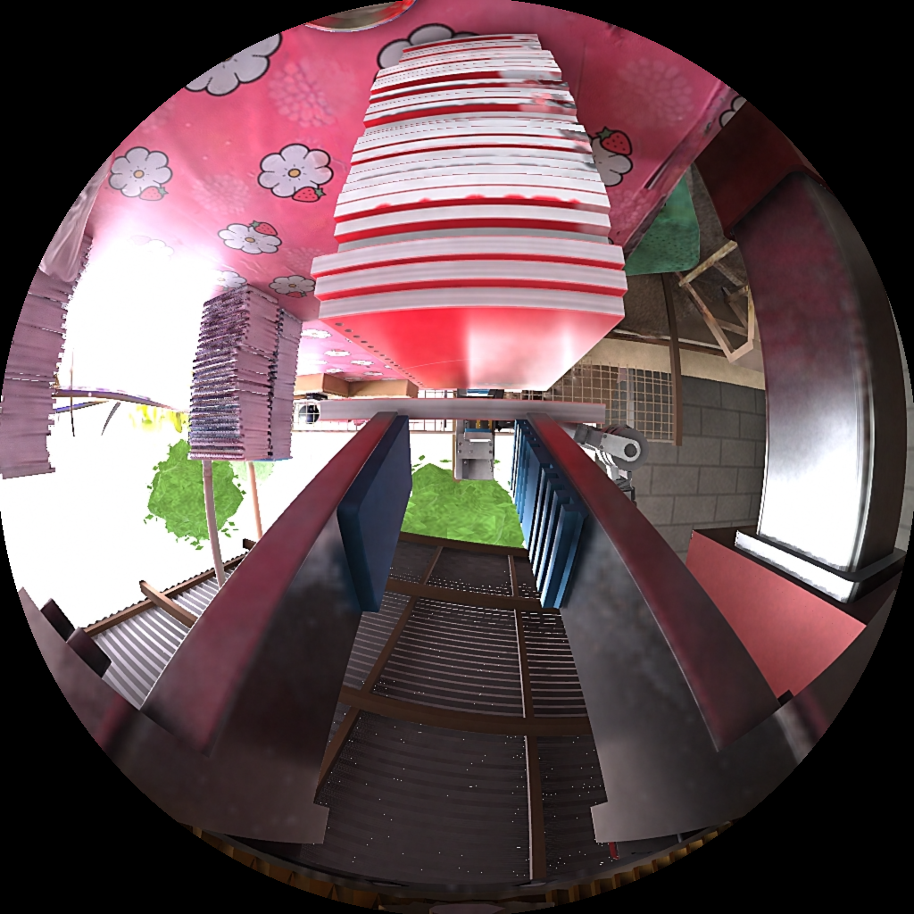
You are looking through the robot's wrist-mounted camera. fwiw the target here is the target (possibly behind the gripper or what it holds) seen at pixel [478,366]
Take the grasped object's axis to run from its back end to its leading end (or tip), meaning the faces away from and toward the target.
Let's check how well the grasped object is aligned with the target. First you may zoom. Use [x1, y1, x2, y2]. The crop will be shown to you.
[130, 120, 670, 660]
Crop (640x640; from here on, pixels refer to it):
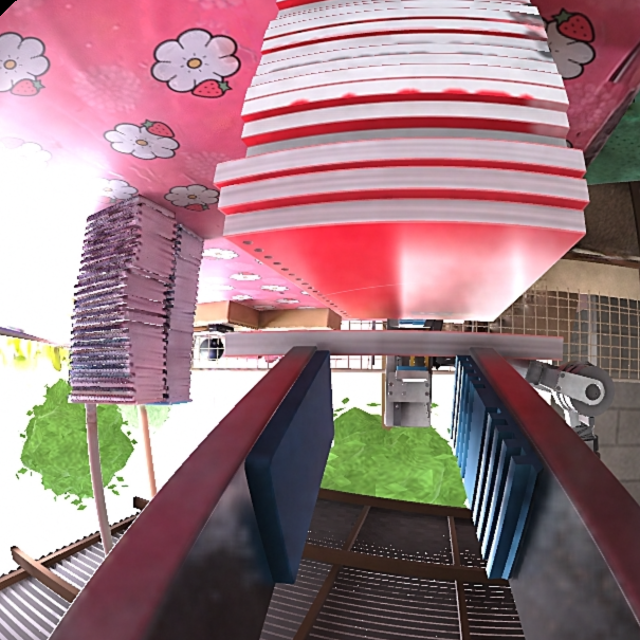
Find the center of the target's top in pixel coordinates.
(412, 292)
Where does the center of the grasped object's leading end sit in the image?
(392, 334)
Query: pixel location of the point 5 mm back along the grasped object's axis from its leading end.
(391, 347)
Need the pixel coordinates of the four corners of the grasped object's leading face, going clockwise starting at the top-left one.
(224, 332), (563, 336), (461, 338), (319, 336)
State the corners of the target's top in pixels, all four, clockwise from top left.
(220, 237), (588, 233), (493, 321), (344, 319)
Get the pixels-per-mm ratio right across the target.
2.7
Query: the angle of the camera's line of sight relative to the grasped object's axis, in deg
89°
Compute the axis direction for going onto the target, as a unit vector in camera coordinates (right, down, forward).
[0.02, -1.00, -0.06]
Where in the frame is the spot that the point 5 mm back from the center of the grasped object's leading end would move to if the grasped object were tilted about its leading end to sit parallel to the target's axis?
(391, 347)
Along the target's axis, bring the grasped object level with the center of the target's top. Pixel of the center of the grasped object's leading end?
(392, 297)
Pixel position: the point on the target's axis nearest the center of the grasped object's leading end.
(412, 332)
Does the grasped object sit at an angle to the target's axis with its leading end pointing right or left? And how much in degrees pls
left, 1°
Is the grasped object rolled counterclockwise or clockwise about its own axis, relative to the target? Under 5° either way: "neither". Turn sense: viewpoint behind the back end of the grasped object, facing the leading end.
clockwise
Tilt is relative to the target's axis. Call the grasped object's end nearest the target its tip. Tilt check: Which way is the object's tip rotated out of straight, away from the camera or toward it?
The tip is rotated 6° toward the camera.
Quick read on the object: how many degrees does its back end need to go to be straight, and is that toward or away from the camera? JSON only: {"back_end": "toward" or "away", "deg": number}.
{"back_end": "toward", "deg": 6}
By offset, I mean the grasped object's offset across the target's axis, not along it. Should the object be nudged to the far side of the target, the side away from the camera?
No
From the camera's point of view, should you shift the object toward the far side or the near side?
The near side
